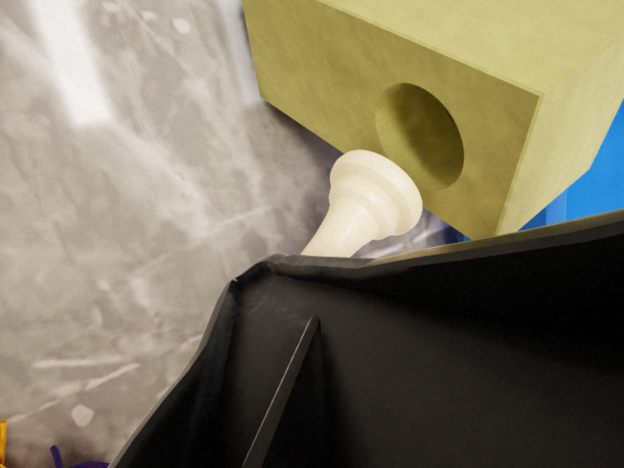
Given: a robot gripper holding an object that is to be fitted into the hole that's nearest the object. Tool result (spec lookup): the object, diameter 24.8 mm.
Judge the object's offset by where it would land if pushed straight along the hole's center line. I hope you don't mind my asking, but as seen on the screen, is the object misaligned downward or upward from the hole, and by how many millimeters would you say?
Downward, 4.9 mm
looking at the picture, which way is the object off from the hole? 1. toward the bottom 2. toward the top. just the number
1
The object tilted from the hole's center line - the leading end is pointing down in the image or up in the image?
Up
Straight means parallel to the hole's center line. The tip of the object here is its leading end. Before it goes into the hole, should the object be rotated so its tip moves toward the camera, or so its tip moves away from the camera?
It should be rotated so its tip moves toward the camera.
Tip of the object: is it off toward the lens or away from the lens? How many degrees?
Away from the lens, 3.1°
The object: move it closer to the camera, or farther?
Closer
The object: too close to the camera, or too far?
Too far
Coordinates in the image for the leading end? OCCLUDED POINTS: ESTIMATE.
(379, 188)
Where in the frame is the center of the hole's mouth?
(416, 139)
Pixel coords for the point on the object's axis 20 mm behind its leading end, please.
(332, 245)
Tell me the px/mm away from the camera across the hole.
2.7
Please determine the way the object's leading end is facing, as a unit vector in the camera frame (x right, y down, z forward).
[0.60, -0.69, 0.40]
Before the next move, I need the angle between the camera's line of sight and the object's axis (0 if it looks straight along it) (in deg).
56.9°
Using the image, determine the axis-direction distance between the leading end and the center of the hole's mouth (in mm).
10.0 mm
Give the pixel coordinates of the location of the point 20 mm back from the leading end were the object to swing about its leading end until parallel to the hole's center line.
(317, 230)
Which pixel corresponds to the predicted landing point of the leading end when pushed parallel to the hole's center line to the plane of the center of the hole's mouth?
(407, 168)
